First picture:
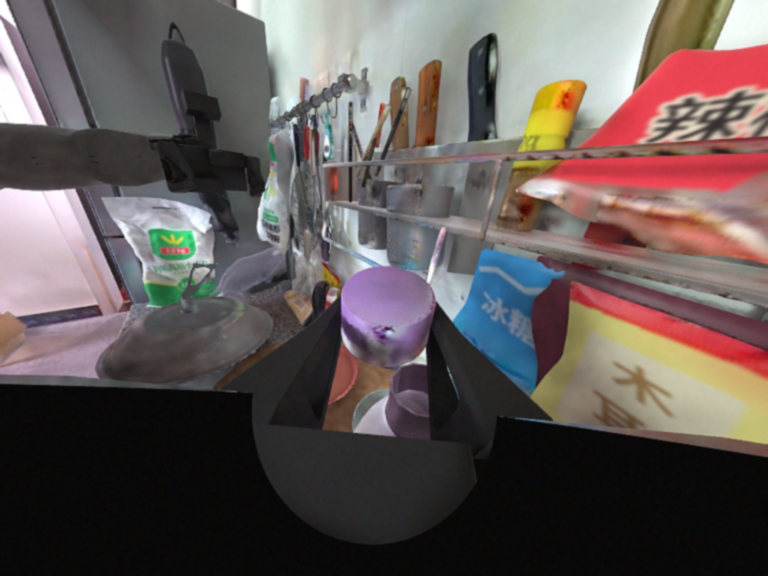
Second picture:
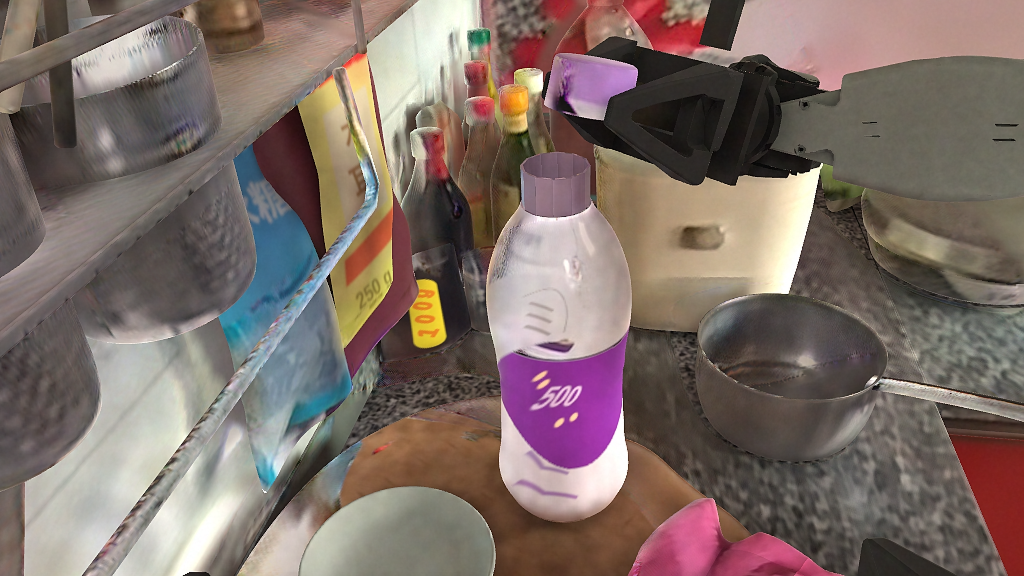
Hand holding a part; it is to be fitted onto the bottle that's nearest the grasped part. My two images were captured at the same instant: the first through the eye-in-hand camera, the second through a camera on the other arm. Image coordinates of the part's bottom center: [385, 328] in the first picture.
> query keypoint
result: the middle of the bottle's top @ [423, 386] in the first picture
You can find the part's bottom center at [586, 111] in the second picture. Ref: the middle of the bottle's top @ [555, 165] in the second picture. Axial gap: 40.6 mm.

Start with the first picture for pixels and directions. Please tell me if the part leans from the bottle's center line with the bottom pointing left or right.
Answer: Left

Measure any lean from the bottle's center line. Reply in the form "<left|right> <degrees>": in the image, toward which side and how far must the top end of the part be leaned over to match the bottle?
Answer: left 2

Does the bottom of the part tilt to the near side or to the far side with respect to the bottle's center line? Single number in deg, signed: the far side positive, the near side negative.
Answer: 15

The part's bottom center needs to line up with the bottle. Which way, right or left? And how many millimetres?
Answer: Right, 27.7 mm

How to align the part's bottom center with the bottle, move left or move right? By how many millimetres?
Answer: Right, 27.7 mm

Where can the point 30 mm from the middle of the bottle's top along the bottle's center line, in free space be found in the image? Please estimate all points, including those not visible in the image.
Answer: [431, 349]

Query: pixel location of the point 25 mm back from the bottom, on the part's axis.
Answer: [388, 295]

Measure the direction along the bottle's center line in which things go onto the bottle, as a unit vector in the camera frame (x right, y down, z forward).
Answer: [-0.08, 0.91, 0.41]

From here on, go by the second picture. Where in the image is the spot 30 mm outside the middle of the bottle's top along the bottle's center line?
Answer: [554, 117]

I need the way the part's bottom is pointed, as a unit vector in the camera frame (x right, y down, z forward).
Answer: [-0.16, 0.92, 0.37]

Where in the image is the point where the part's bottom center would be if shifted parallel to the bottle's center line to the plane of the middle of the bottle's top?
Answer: [586, 178]

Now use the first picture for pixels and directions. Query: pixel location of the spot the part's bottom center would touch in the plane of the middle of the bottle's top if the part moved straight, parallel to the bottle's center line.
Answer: [379, 381]

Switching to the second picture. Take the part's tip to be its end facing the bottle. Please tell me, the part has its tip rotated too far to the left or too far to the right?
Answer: Too far to the left.

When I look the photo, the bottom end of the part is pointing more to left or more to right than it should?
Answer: left
